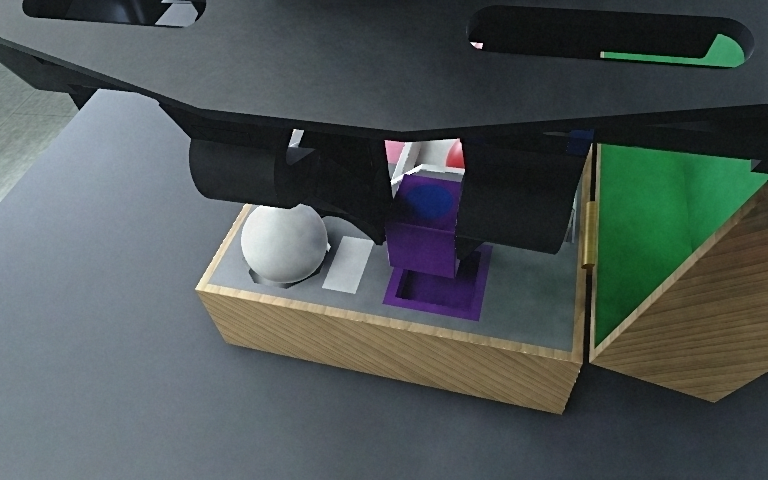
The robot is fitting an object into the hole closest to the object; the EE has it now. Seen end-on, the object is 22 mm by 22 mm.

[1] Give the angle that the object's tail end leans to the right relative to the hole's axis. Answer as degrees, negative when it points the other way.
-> 0
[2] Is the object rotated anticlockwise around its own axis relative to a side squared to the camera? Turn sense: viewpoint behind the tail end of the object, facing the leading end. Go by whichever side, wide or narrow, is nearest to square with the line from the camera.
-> no
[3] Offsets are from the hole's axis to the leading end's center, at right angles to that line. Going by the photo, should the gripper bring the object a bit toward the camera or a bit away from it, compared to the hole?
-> A bit toward the camera, 3.7 mm.
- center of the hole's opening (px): x=439, y=274
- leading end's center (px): x=429, y=247
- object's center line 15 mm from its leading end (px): x=428, y=217
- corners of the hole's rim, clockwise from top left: x=412, y=240, x=482, y=252, x=469, y=311, x=393, y=296
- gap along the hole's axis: 9.6 mm
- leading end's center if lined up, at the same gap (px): x=439, y=256
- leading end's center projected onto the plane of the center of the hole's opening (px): x=430, y=265
